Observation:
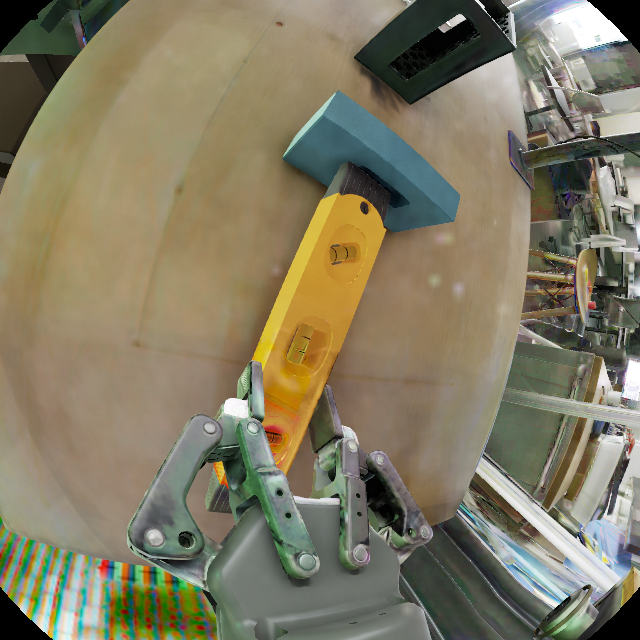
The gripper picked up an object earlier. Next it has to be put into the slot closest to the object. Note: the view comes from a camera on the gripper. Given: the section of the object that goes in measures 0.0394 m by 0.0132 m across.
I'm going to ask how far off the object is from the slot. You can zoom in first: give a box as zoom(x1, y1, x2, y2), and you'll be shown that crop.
zoom(160, 50, 460, 350)
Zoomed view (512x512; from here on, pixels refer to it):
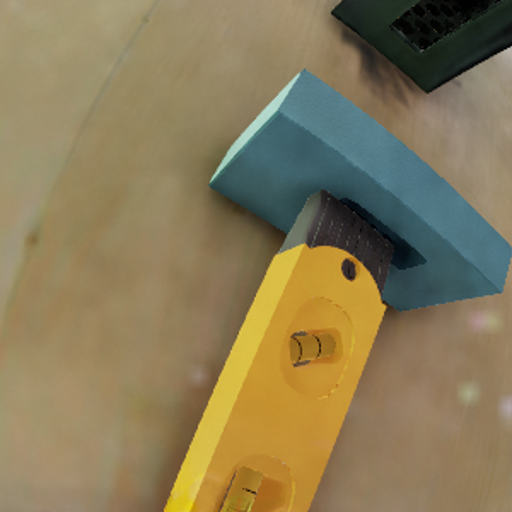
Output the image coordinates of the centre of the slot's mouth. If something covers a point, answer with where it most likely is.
(375, 235)
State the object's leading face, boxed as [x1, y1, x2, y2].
[309, 186, 396, 251]
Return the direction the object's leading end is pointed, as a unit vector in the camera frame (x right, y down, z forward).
[0.37, -0.92, 0.08]
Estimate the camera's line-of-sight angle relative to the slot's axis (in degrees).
57
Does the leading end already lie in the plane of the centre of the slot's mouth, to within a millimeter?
yes
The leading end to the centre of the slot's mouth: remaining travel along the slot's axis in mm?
0.1 mm
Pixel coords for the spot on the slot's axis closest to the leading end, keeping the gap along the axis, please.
(375, 235)
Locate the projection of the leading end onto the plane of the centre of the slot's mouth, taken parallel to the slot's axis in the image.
(354, 220)
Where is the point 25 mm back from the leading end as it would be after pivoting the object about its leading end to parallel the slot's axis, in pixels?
(333, 271)
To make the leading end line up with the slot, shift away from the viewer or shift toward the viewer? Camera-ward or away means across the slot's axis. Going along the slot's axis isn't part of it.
away
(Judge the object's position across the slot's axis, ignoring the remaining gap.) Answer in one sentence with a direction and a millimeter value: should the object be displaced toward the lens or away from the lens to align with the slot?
It should be displaced 4.6 mm away from the lens.
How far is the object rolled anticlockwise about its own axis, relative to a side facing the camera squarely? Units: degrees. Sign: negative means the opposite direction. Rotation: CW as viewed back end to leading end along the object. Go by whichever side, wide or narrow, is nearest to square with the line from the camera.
-29
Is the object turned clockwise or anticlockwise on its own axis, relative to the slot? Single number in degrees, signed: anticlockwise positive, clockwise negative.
-4
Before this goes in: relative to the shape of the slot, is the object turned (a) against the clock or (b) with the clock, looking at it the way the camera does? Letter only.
b
